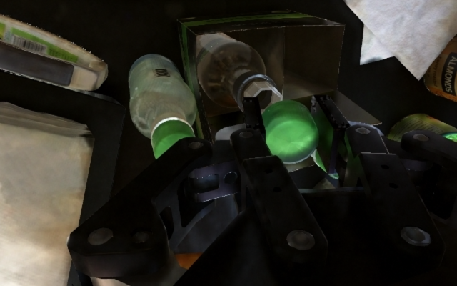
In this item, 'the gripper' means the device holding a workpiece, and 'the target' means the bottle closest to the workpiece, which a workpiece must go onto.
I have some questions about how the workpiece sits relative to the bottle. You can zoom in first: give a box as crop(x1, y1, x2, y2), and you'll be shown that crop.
crop(220, 60, 340, 180)
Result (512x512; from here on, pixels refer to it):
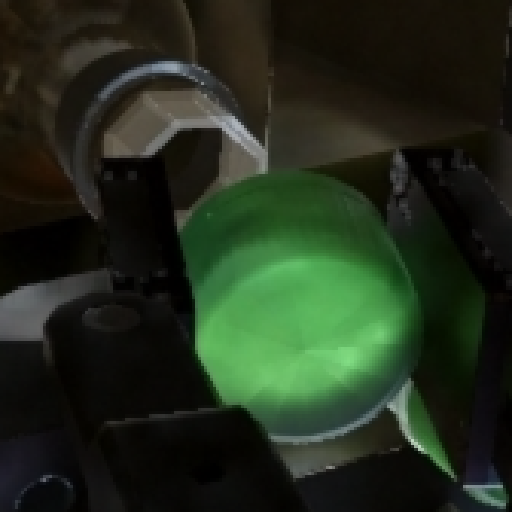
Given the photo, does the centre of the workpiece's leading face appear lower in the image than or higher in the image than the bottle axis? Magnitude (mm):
1 mm higher
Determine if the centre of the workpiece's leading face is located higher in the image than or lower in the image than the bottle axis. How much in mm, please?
1 mm higher
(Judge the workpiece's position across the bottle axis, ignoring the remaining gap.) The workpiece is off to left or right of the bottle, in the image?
Left
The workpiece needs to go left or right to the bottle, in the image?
Right
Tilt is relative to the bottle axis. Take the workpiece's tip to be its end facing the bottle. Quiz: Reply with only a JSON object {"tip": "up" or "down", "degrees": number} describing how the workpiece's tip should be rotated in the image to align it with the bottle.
{"tip": "down", "degrees": 7}
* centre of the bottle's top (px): (199, 187)
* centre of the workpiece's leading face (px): (279, 272)
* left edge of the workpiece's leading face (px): (166, 269)
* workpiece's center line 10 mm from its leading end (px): (293, 317)
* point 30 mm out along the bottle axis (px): (292, 267)
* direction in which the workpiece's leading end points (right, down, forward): [-0.02, -0.53, 0.85]
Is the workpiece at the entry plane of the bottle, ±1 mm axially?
no
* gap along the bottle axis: 34 mm
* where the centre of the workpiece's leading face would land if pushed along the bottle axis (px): (176, 179)
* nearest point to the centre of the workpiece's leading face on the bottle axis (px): (306, 280)
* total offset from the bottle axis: 4 mm
